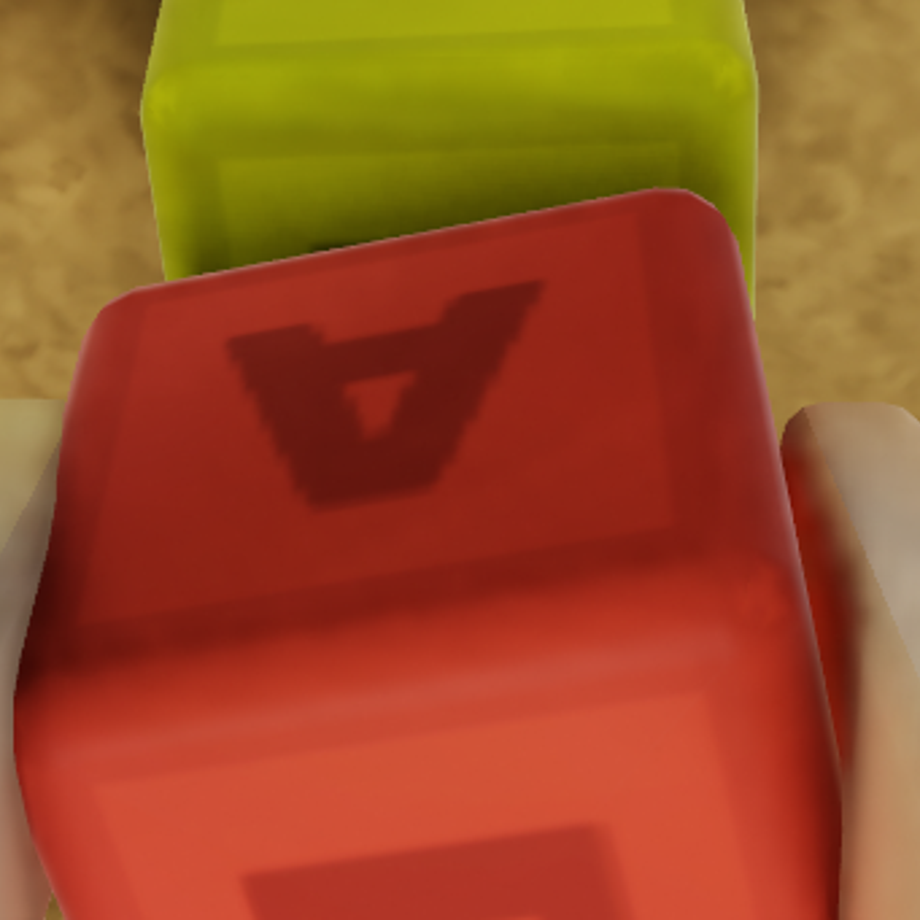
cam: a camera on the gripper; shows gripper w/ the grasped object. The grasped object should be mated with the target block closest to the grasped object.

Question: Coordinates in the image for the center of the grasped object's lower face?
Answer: (462, 477)

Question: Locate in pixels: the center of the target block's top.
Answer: (458, 333)

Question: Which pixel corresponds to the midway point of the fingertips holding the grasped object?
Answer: (437, 558)

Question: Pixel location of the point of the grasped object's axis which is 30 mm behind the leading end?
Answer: (461, 885)

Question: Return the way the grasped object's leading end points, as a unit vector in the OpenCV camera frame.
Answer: [0.06, -0.47, 0.88]

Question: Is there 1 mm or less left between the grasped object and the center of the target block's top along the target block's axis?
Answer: no

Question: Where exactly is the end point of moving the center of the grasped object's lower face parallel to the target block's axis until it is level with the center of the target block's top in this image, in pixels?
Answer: (463, 376)

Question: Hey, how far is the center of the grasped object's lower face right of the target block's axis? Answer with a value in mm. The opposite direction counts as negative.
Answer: +0.3

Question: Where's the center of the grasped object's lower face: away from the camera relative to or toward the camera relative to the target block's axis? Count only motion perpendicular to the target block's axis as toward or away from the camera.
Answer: away

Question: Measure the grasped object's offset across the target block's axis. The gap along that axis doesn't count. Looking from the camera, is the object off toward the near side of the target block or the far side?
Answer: Far side

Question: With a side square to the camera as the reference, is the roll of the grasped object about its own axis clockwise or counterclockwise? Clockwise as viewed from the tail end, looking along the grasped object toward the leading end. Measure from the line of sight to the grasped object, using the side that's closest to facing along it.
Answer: counterclockwise

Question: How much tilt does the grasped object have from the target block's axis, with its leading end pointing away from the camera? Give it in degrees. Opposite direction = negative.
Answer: +5

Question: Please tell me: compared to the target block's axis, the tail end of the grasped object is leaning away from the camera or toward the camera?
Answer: toward

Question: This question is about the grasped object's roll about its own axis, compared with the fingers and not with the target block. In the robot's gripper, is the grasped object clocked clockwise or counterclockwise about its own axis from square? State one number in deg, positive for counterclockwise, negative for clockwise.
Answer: +13

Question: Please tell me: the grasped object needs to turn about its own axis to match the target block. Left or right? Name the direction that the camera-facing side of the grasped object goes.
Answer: right

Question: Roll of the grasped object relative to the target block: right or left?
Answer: left
